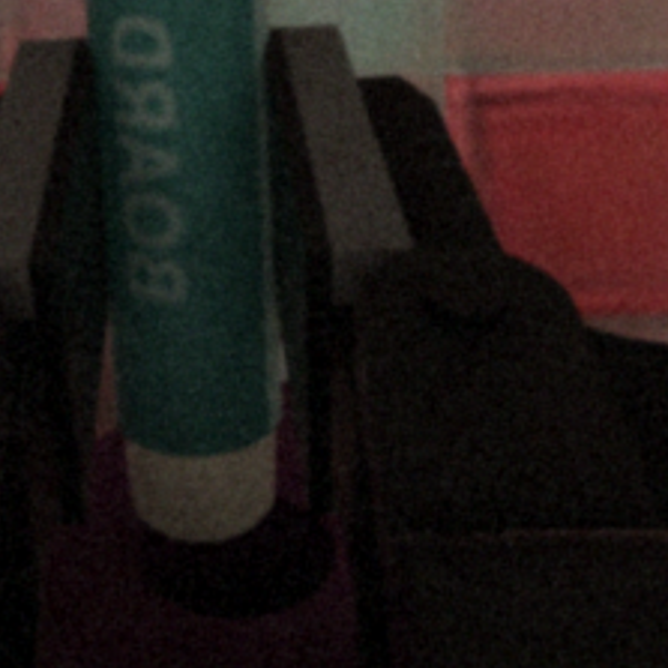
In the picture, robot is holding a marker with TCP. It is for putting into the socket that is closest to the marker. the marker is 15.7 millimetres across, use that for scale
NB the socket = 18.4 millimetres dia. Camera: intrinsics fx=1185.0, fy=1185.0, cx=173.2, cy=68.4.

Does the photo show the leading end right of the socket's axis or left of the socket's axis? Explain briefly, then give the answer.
Leading end at x=203, y=502, socket at x=236, y=550
Gap along the axis ≈ 2.0 mm
Pushed straight in, it lands at x=204, y=520
Its miss has a component of 30.6 px left
Scale that way ≈ 10.54 px/mm
Offset = 30.6 / 10.54 = 2.9 mm
Final answer: Left
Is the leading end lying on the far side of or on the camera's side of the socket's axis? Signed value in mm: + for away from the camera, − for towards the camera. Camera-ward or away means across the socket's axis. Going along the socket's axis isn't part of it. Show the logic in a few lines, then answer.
Leading end at x=203, y=502, socket at x=236, y=550
Gap along the axis ≈ 2.0 mm
Pushed straight in, it lands at x=204, y=520
Its miss has a component of 30.7 px away from the camera
Scale that way ≈ 6.44 px/mm
Offset = 30.7 / 6.44 = 4.8 mm
Final answer: 4.8
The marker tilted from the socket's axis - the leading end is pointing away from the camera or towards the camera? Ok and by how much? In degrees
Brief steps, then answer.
If it were straight, the marker would be seen about 57° from end-on
It's seen about 56° from end-on
Its rear end leans 57 - 56 = 1° towards the camera, so its leading end points away from the camera
Final answer: 1° away
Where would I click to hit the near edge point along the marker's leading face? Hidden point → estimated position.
x=205, y=548
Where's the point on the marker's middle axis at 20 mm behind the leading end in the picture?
x=193, y=312
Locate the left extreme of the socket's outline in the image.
x=137, y=554
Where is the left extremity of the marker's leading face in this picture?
x=131, y=505
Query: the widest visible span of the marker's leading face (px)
144
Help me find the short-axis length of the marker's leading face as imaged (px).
87
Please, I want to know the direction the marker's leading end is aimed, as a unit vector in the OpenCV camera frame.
[0.05, 0.97, 0.25]
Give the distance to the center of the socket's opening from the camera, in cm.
11.9 cm
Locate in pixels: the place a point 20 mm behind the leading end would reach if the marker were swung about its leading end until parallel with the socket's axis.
x=194, y=310
